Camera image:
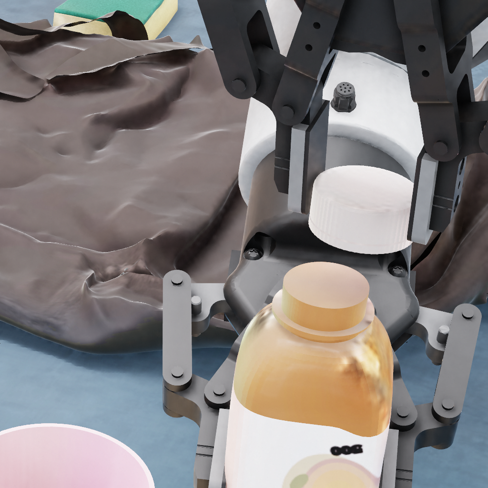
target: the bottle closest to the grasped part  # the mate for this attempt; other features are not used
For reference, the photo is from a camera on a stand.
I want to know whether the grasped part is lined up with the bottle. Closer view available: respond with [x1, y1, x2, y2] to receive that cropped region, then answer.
[250, 150, 460, 360]
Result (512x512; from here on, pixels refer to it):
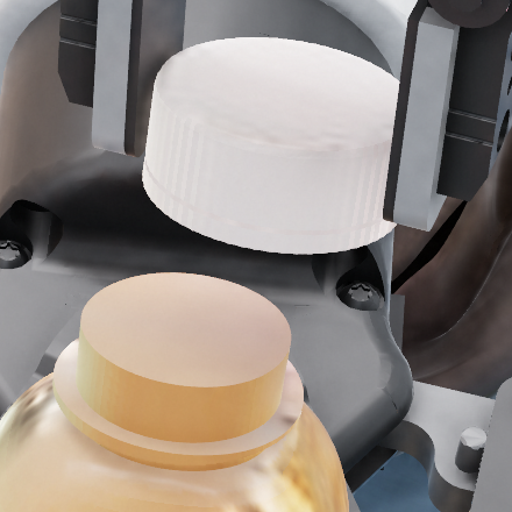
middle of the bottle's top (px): (186, 327)
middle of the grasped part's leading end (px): (272, 193)
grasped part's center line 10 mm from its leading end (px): (281, 132)
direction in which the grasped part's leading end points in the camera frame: [-0.10, 0.88, 0.46]
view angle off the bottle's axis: 58°
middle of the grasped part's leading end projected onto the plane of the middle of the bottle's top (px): (253, 335)
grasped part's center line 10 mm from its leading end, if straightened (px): (279, 134)

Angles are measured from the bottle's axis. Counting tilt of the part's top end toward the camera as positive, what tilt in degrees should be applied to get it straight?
4°

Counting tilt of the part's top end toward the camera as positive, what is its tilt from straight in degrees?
-4°

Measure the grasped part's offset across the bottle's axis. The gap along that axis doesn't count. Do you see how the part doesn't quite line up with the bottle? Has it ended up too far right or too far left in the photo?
It's ended up too far right.

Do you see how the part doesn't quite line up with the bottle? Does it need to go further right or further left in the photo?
It needs to go further left.

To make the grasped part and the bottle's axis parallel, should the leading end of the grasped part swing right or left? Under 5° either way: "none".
none
